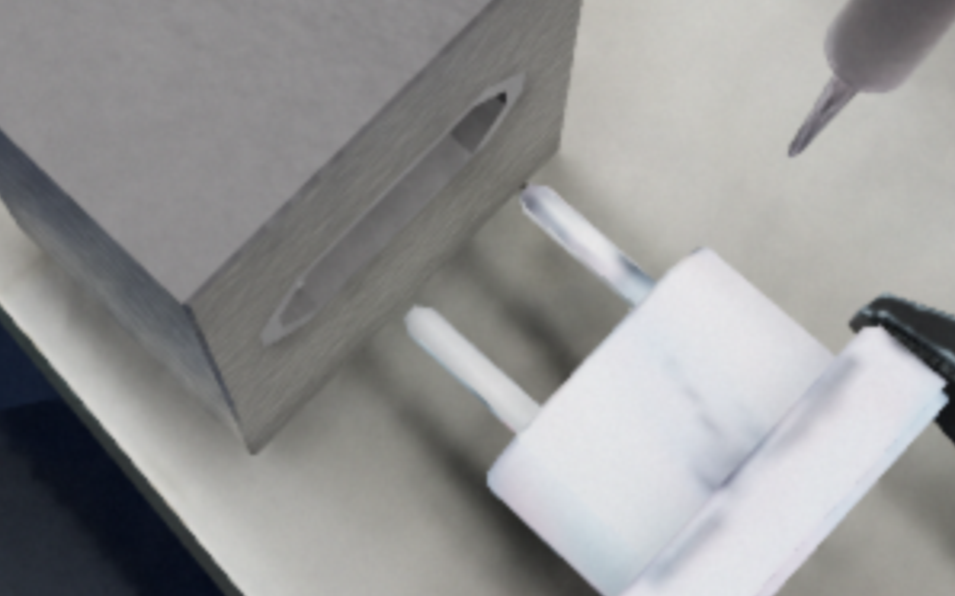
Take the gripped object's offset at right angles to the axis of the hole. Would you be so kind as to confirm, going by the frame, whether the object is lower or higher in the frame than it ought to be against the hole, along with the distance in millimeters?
Higher, 2.0 mm
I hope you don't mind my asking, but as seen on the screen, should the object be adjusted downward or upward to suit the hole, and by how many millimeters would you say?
Downward, 2.0 mm
